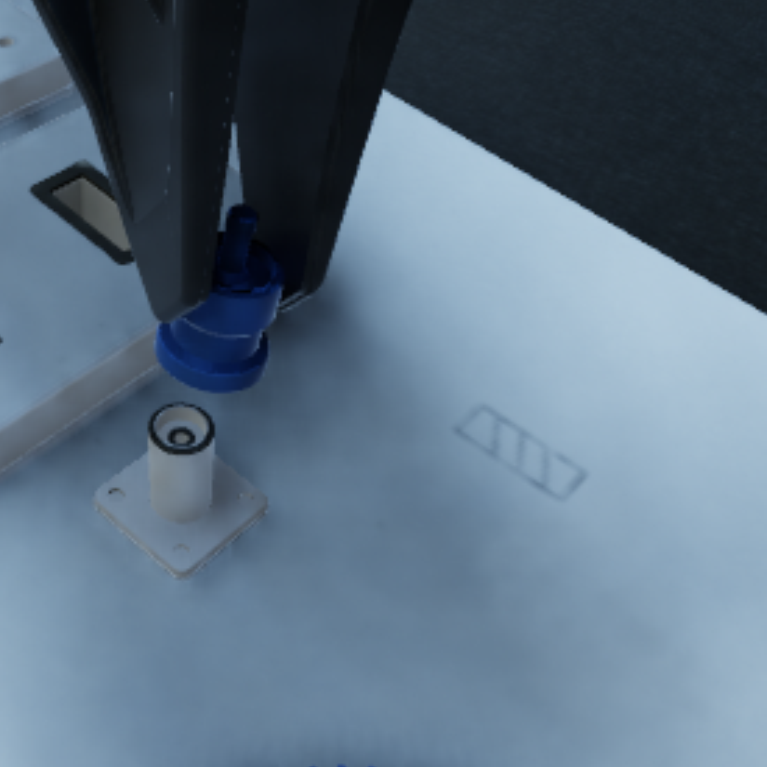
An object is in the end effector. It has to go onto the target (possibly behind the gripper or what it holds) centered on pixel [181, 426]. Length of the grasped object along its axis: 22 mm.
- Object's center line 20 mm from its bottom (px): (239,227)
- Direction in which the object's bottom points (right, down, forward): [-0.34, 0.84, 0.43]
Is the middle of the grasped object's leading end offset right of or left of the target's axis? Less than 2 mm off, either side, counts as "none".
Right
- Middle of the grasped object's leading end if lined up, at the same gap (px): (181,406)
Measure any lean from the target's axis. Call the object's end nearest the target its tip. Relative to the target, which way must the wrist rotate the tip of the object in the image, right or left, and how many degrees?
Right, 7 degrees
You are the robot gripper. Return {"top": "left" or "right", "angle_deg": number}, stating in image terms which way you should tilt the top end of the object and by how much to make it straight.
{"top": "left", "angle_deg": 7}
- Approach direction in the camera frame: [-0.24, 0.79, 0.57]
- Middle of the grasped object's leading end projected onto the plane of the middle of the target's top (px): (209,377)
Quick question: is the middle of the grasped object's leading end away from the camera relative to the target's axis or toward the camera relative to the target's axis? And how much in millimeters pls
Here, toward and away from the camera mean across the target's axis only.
Away, 8.6 mm
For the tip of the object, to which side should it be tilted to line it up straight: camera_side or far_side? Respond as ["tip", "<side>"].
["tip", "far_side"]
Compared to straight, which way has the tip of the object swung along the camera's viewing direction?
Toward the camera
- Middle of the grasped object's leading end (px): (210,356)
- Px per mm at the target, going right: 8.0
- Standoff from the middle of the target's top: 3.8 mm
